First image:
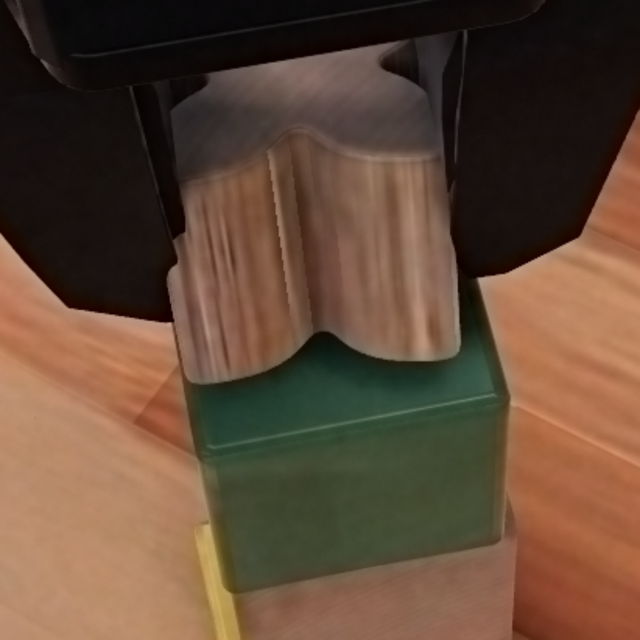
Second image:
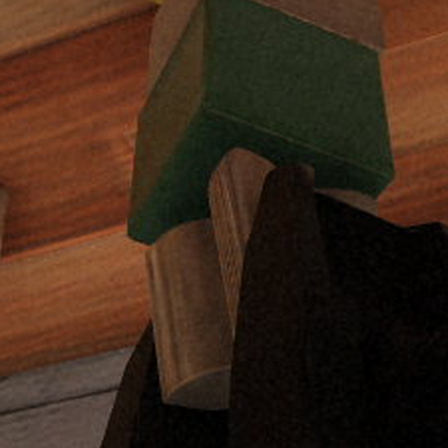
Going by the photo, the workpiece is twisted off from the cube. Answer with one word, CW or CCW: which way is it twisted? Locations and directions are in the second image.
CW
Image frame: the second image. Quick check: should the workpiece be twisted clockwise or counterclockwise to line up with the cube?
counterclockwise
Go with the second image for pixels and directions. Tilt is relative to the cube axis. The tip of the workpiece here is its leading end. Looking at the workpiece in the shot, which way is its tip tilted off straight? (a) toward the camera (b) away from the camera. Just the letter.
a
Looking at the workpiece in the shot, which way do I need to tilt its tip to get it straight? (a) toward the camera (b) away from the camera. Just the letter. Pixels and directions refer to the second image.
b
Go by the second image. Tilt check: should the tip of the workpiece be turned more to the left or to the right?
right
